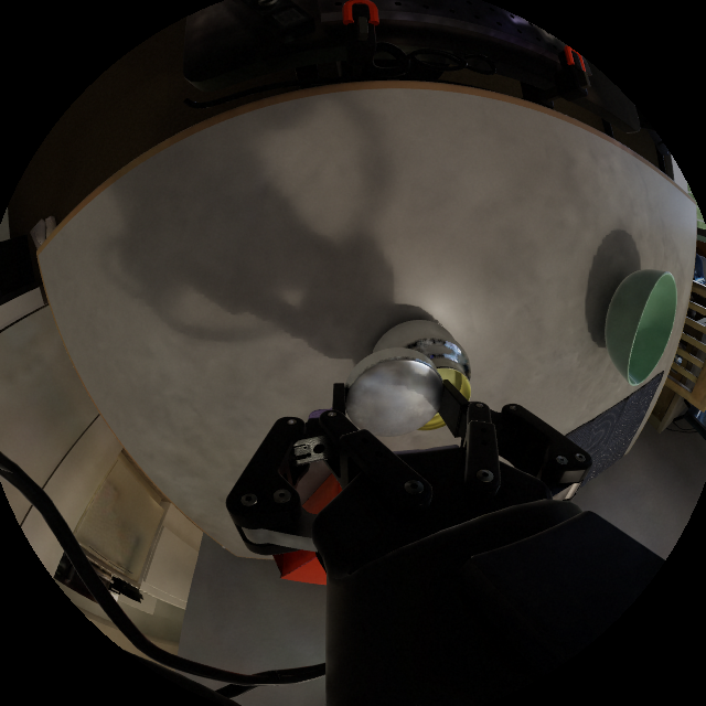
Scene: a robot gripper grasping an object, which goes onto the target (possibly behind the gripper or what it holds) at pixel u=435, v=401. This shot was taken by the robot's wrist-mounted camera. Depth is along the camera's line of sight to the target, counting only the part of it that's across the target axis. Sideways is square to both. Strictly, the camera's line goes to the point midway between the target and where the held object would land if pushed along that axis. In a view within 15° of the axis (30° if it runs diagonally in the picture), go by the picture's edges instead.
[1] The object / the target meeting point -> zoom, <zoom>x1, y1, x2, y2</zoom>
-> <zoom>220, 160, 540, 480</zoom>
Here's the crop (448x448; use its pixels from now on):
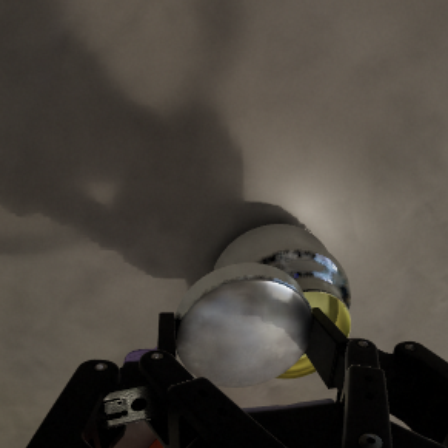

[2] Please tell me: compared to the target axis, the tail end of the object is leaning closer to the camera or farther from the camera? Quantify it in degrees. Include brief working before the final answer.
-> If it were straight, the object would be seen about 37° from end-on
It's seen about 39° from end-on
Its tail end leans 39 - 37 = 2° farther from the camera, so its leading end points closer to the camera
So: Farther, 2°

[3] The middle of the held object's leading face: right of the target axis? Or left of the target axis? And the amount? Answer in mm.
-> Left, 23.7 mm

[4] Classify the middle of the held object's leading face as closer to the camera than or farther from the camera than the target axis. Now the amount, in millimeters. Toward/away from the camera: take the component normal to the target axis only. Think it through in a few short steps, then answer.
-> Leading end at (242, 322), target at (301, 338)
Gap along the axis ≈ 1.5 mm
Pushed straight on, it lands at (241, 320)
Its miss has a component of 40.4 px closer to the camera
Scale that way ≈ 1.55 px/mm
Offset = 40.4 / 1.55 = 26.1 mm
So: Closer, 26.1 mm
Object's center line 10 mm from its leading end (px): (245, 336)
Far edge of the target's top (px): (313, 373)
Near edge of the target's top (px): (285, 295)
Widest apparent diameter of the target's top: 112 px
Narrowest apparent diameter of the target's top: 81 px
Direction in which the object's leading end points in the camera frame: [-0.05, -0.48, 0.88]
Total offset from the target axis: 35.3 mm
